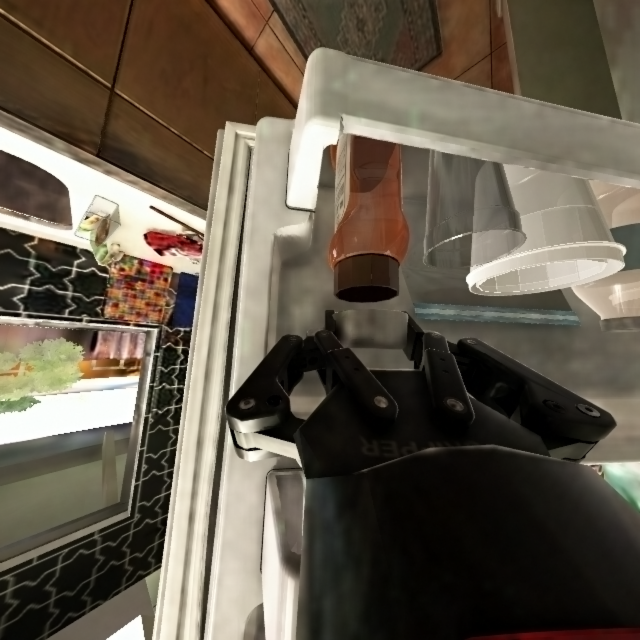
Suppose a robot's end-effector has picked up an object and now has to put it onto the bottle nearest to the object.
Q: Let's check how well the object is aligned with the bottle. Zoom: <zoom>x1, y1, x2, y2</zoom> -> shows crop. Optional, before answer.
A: <zoom>310, 260, 420, 370</zoom>
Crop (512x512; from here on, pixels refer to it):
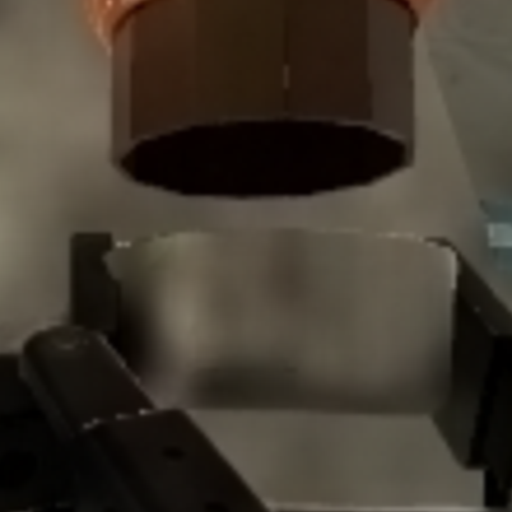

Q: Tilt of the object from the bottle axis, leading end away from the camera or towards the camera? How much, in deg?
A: 1 degree towards

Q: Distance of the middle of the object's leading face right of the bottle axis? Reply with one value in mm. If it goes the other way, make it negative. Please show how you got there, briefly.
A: Leading end at [272, 259], bottle at [258, 164]
Gap along the axis ≈ 15.1 mm
Pushed straight on, it lands at [272, 168]
Its miss has a component of 13.7 px right
Scale that way ≈ 6.35 px/mm
Offset = 13.7 / 6.35 = 2.2 mm
Answer: 2.2
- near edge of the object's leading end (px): [273, 226]
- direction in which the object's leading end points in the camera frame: [0.04, -0.99, 0.14]
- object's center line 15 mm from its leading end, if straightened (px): [273, 353]
